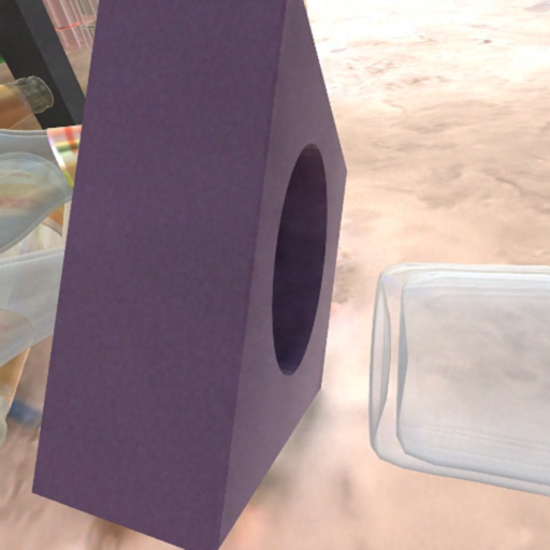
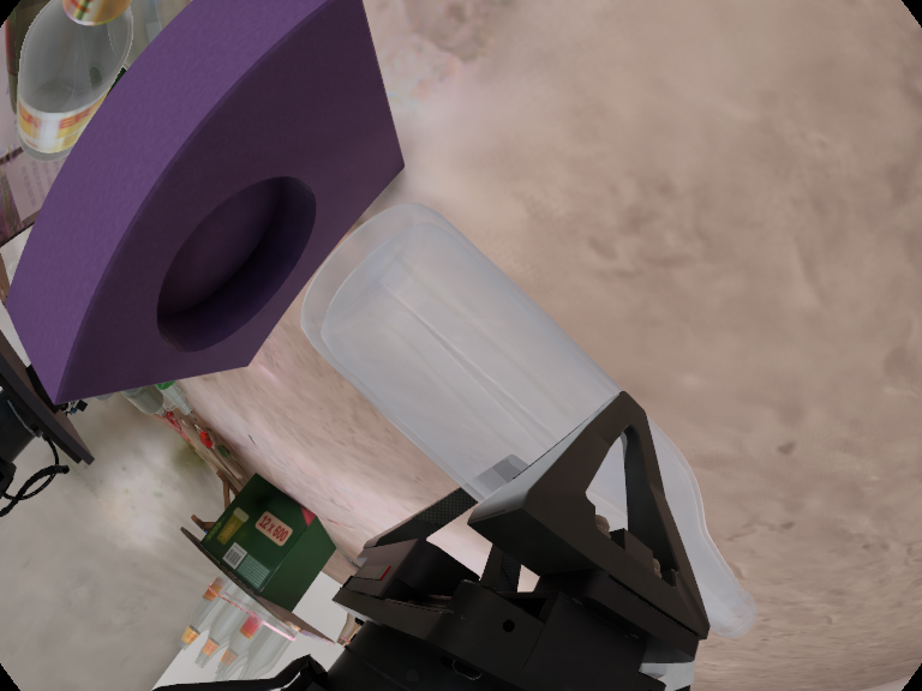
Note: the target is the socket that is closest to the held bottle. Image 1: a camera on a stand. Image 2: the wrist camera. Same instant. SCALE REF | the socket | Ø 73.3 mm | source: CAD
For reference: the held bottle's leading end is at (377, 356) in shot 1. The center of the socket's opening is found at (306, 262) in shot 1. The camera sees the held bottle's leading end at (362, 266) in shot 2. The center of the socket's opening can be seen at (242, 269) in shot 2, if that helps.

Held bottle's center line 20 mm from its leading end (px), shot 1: (435, 362)
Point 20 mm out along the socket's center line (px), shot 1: (369, 268)
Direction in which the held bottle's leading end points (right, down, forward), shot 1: [-0.94, -0.03, 0.35]
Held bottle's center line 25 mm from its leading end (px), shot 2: (406, 308)
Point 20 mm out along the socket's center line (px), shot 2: (280, 305)
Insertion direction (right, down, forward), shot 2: [-0.77, -0.63, -0.05]
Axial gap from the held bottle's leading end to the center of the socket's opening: 26 mm
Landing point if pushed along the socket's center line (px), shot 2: (317, 229)
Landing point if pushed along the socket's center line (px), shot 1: (310, 344)

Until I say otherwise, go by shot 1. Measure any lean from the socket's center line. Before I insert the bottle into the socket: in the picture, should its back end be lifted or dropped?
Dropped

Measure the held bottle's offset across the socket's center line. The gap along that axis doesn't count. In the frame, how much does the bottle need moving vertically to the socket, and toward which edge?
29 mm, toward the top edge

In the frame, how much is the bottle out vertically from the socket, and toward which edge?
29 mm, toward the bottom edge

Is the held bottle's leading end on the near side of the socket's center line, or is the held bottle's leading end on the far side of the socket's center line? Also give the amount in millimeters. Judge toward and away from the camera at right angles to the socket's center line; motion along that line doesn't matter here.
28 mm to the far side

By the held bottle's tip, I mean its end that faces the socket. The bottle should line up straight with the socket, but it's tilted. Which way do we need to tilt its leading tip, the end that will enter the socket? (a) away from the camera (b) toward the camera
b

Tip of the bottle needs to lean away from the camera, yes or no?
No

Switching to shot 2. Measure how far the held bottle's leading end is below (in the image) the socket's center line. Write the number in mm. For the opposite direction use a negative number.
-30

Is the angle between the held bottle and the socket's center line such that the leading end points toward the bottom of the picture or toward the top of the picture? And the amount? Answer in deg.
5 degrees up

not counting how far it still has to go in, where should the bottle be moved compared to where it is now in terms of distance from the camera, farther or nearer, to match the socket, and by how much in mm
nearer, 28 mm
